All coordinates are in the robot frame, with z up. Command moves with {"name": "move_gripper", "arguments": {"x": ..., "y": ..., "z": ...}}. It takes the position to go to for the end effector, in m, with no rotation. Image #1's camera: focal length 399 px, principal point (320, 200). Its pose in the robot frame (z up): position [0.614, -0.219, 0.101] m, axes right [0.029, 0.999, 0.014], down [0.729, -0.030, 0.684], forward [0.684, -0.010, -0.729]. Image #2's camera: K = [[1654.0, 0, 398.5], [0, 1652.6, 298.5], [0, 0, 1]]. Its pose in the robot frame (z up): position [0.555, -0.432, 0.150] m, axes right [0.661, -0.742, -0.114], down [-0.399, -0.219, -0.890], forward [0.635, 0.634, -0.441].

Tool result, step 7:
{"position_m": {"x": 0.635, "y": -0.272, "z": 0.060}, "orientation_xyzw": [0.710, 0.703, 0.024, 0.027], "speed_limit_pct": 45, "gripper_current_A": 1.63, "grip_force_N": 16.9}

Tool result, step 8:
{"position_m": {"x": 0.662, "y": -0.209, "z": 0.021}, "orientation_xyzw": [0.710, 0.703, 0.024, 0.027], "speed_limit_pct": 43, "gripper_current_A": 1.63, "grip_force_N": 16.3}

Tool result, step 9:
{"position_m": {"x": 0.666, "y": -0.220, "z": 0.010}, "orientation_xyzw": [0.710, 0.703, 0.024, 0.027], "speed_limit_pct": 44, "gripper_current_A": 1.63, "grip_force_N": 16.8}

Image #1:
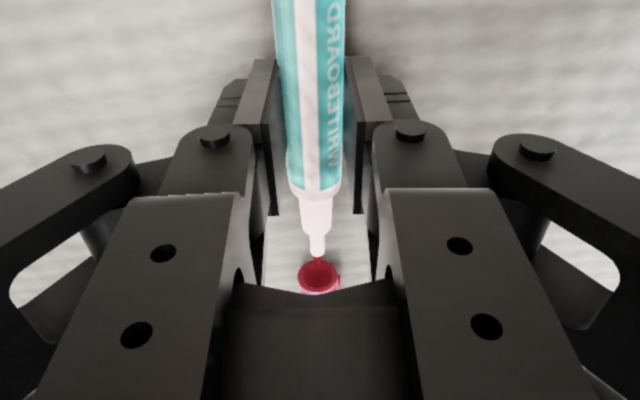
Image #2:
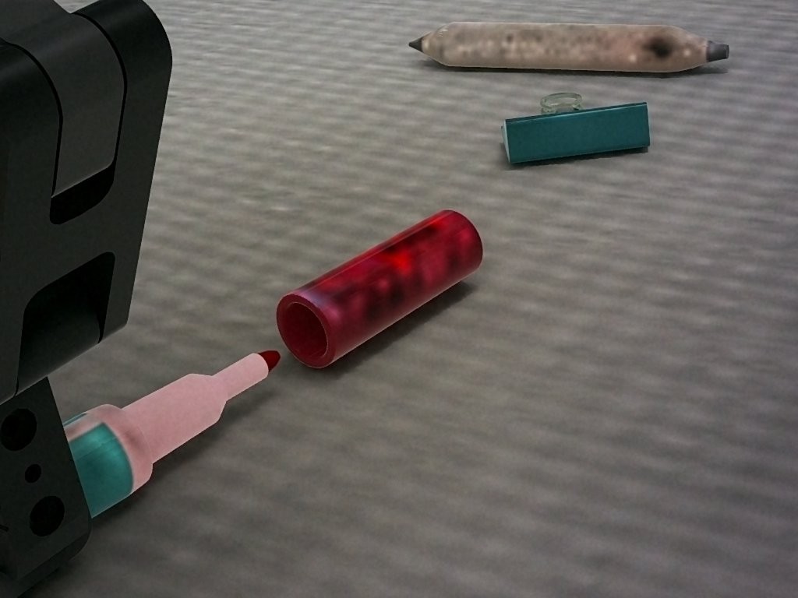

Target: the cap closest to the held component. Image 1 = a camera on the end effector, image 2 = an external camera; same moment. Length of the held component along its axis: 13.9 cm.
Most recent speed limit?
44%
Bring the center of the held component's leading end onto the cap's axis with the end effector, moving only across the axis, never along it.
{"name": "move_gripper", "arguments": {"x": 0.666, "y": -0.220, "z": 0.012}}
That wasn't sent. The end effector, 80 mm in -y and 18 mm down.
{"name": "move_gripper", "arguments": {"x": 0.666, "y": -0.300, "z": -0.008}}
